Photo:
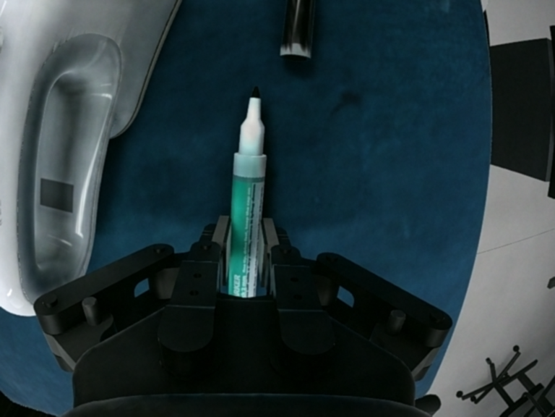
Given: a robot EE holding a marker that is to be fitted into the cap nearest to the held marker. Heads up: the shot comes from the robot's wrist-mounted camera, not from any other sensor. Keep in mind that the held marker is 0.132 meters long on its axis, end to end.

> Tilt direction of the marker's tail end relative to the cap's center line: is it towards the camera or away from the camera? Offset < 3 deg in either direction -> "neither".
neither

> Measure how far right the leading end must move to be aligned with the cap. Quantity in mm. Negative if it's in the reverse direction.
17.8

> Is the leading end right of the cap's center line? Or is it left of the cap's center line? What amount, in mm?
Left, 17.8 mm

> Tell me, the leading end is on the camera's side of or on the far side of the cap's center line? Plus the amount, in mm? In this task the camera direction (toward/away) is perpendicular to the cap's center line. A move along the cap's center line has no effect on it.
Unclear from this view: probably between 13.0 mm to the camera's side and 2.0 mm to the camera's side. A closer look or another angle would help.

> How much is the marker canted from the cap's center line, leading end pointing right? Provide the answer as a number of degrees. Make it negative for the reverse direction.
0

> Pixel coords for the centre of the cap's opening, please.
[295, 58]

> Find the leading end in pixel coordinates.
[256, 86]

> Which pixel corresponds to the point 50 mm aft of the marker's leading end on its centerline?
[248, 185]

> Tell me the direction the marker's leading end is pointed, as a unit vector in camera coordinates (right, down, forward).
[0.09, -0.95, -0.29]

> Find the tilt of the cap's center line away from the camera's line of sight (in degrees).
77 deg

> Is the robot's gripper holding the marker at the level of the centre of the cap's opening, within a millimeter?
No

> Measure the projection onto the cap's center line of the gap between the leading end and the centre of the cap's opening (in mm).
17.7 mm

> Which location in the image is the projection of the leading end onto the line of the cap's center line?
[291, 91]

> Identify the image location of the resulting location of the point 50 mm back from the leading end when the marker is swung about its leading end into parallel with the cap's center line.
[248, 185]
